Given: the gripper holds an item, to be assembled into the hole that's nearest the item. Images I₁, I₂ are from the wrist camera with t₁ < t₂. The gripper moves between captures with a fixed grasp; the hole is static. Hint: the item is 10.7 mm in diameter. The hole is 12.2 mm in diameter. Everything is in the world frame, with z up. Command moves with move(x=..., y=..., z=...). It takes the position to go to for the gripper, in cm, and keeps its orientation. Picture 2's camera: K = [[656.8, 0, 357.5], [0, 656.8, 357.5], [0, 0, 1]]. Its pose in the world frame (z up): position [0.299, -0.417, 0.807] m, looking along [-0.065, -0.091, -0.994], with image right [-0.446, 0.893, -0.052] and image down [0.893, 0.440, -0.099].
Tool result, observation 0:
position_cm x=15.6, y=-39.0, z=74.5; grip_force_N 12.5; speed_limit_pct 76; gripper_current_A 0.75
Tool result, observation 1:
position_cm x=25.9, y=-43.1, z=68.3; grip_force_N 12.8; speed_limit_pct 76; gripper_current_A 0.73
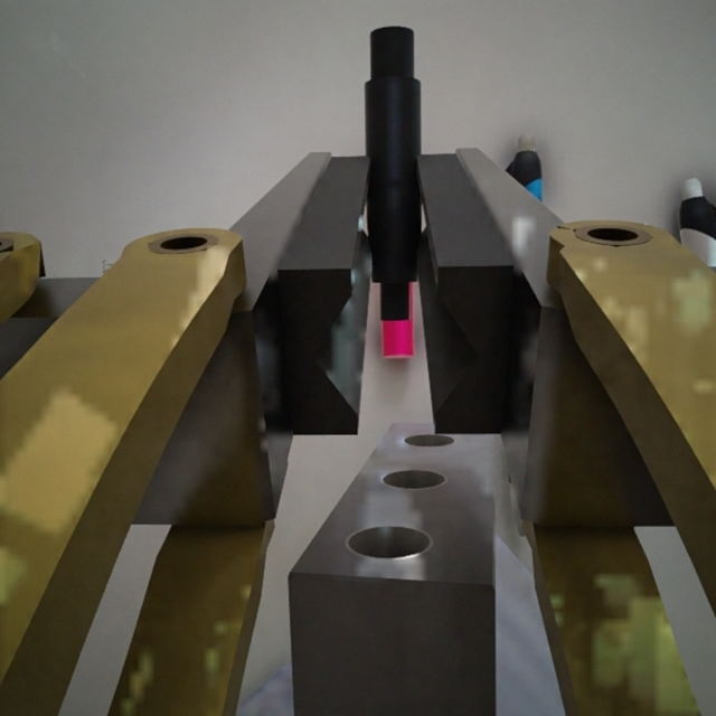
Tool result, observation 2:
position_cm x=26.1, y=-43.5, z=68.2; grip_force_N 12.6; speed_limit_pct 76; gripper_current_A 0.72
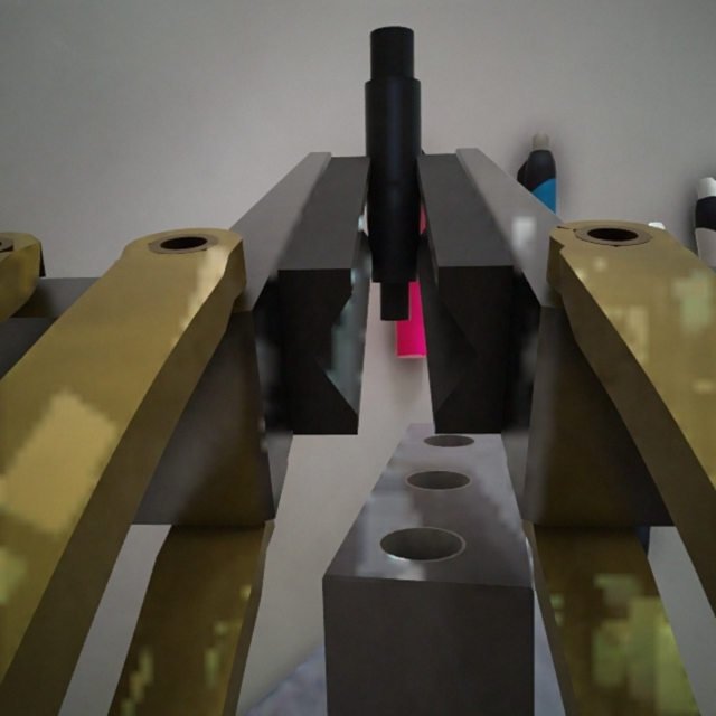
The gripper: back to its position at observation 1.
move(x=25.9, y=-43.1, z=68.3)
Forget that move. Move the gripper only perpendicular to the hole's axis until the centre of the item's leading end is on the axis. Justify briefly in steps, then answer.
Now at x=26.1, y=-43.5, z=68.2
Move by x=-0.2, y=0.7, z=0.6
x: 26.1 - 0.2 = 25.9
y: -43.5 + 0.7 = -42.8
z: 68.2 + 0.6 = 68.8
Final answer: move(x=25.9, y=-42.8, z=68.8)
